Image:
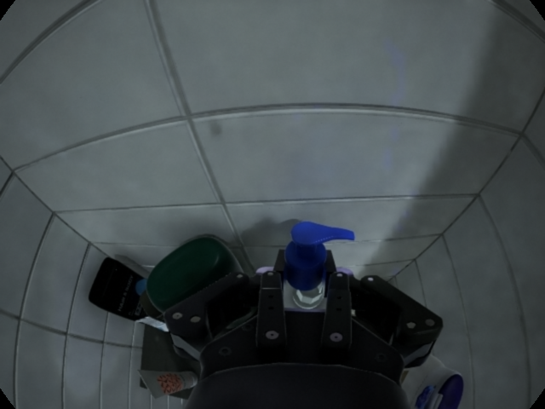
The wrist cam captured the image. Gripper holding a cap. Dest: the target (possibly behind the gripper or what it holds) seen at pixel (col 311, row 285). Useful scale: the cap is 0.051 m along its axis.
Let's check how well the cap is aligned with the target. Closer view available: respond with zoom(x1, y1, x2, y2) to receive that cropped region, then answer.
zoom(250, 220, 350, 320)
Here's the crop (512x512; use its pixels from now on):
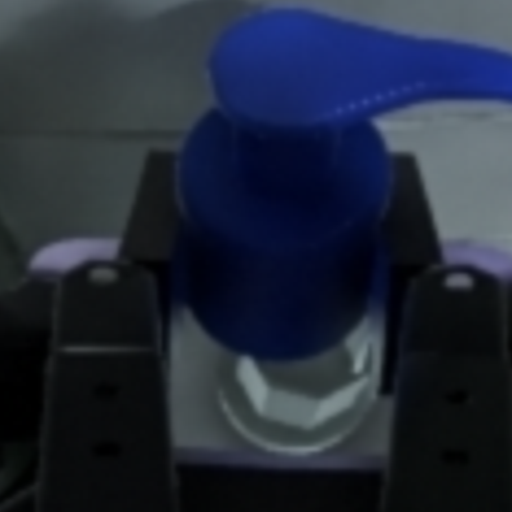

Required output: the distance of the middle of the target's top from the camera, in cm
20.9 cm

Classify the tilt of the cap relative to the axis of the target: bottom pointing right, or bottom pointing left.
right

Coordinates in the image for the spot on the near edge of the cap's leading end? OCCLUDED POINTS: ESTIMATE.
(253, 361)

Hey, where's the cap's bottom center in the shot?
(278, 277)

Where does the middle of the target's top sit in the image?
(312, 332)

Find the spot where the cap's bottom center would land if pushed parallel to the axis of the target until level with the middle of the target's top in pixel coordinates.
(270, 321)

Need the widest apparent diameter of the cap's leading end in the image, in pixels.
191

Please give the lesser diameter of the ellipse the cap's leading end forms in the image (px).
164

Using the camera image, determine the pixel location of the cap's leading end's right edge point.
(375, 295)

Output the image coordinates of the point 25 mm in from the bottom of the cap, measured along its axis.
(283, 186)

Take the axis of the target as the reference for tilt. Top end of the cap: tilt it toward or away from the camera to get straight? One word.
toward

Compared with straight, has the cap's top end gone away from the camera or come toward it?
Away

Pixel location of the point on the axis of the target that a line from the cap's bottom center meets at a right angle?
(326, 290)
